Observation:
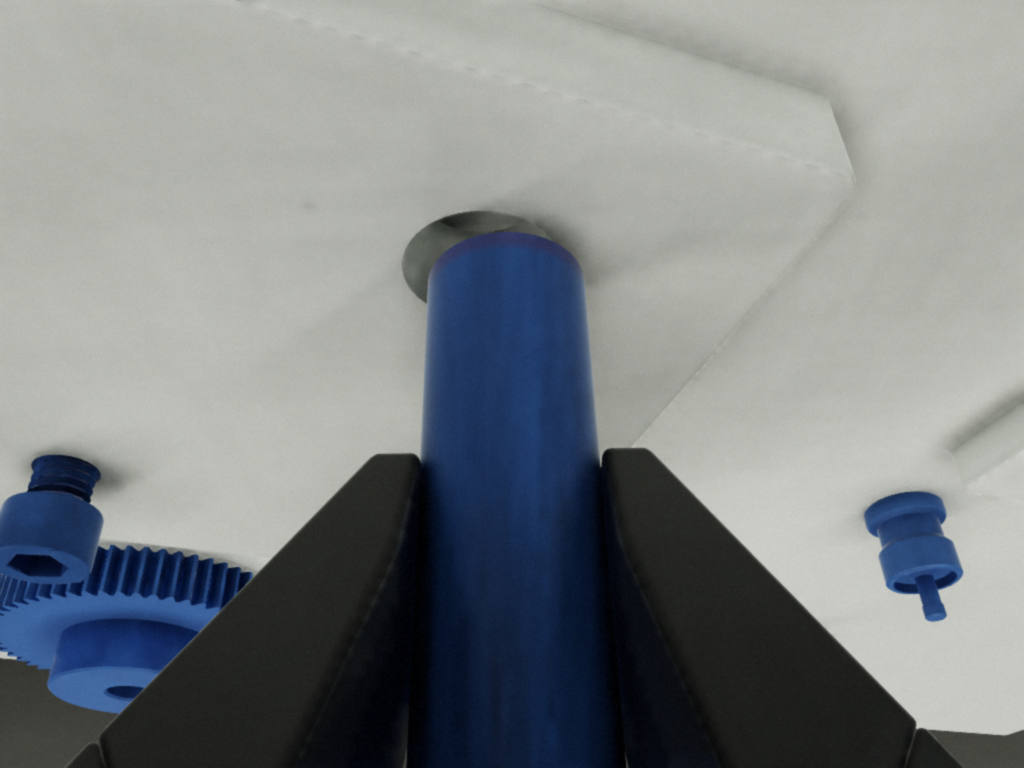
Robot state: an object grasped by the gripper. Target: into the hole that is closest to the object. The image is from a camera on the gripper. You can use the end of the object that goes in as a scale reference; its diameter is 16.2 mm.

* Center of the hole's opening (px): (481, 269)
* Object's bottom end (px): (506, 283)
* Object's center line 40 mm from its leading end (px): (515, 668)
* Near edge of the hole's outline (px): (479, 212)
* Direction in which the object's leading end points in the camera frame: [-0.02, -0.82, 0.57]
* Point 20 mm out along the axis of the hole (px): (483, 427)
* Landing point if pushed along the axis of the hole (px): (505, 257)
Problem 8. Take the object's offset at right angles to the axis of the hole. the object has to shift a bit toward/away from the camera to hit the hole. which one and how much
away, 2 mm
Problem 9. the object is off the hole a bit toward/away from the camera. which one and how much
toward, 2 mm
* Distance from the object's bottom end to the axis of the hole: 3 mm
